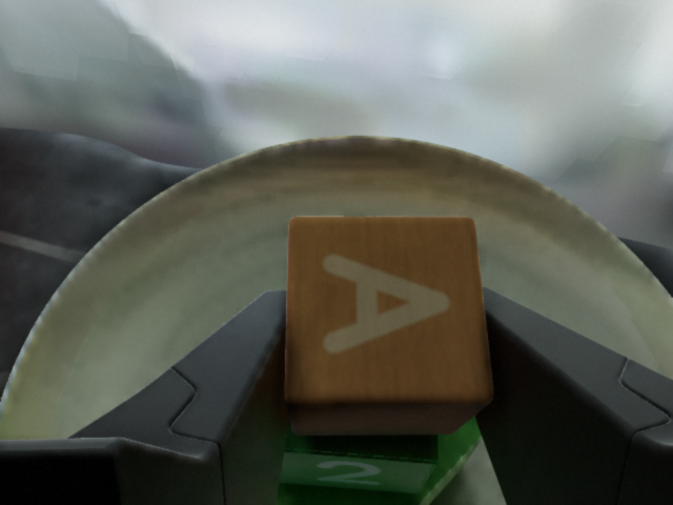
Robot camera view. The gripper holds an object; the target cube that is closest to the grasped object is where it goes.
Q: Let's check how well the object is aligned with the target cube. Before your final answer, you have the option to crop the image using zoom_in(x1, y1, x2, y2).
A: zoom_in(180, 165, 520, 505)
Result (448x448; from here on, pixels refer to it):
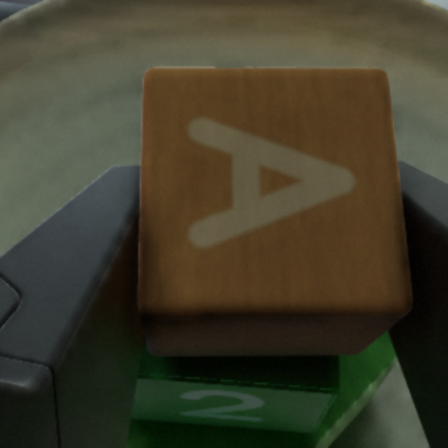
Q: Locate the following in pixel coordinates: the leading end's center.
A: (251, 251)
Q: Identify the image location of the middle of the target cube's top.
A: (231, 274)
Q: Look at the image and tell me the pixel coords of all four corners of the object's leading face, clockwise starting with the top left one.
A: (150, 154), (346, 154), (363, 356), (146, 358)
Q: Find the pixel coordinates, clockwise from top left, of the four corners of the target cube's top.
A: (135, 169), (339, 184), (340, 395), (108, 377)
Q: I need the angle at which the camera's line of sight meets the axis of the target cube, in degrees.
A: 20
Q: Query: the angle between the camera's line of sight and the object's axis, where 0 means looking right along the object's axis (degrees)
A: 16
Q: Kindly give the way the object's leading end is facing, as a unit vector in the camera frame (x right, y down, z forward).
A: [-0.03, 0.41, 0.91]
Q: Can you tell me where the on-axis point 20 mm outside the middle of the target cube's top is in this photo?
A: (236, 217)
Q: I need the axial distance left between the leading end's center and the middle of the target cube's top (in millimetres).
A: 3
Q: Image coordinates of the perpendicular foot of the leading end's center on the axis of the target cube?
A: (231, 268)
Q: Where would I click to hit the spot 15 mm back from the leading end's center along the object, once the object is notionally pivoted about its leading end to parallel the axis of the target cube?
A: (258, 206)
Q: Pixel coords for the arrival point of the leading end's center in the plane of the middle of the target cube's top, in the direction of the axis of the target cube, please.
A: (250, 258)
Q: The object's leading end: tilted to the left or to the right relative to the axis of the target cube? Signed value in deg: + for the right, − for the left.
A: -2
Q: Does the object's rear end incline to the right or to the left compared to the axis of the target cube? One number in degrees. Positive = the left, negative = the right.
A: -2
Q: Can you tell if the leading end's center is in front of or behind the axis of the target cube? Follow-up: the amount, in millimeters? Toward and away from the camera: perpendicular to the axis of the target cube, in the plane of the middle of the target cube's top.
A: 3 mm behind
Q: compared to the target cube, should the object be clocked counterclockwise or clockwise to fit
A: clockwise
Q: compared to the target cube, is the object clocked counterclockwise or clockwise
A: counterclockwise
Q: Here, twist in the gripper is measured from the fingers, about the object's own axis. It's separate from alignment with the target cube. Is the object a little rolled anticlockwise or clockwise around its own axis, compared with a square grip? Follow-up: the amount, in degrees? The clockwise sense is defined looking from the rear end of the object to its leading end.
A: 1° clockwise
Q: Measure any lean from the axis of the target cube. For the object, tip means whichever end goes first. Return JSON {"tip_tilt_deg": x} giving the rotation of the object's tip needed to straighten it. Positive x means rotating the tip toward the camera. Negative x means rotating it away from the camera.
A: {"tip_tilt_deg": 6}
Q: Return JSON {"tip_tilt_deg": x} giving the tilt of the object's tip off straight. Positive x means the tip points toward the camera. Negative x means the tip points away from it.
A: {"tip_tilt_deg": -6}
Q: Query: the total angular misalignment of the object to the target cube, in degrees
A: 6
